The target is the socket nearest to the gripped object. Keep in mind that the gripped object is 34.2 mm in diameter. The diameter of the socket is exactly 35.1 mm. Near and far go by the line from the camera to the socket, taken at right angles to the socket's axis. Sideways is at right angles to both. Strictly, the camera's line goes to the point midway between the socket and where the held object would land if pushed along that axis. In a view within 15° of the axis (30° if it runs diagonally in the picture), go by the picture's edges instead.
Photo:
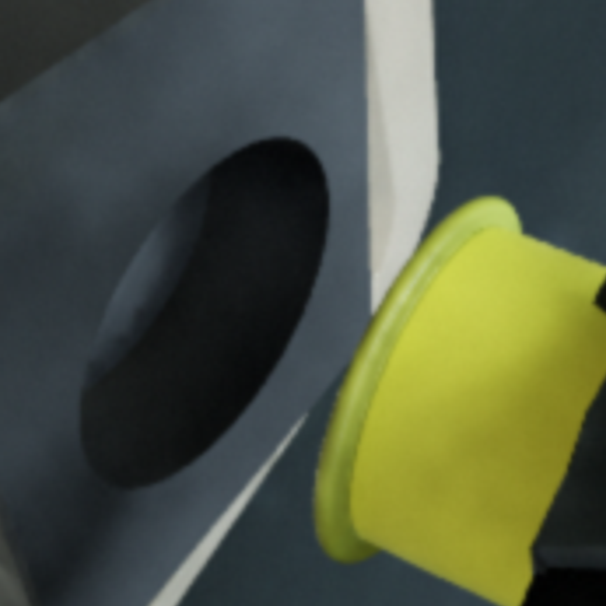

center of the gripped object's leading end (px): (421, 370)
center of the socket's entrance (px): (220, 310)
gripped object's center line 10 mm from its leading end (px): (519, 413)
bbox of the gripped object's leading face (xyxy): [309, 193, 510, 558]
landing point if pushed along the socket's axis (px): (231, 284)

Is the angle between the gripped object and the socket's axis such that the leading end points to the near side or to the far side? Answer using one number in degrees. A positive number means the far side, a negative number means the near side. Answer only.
1
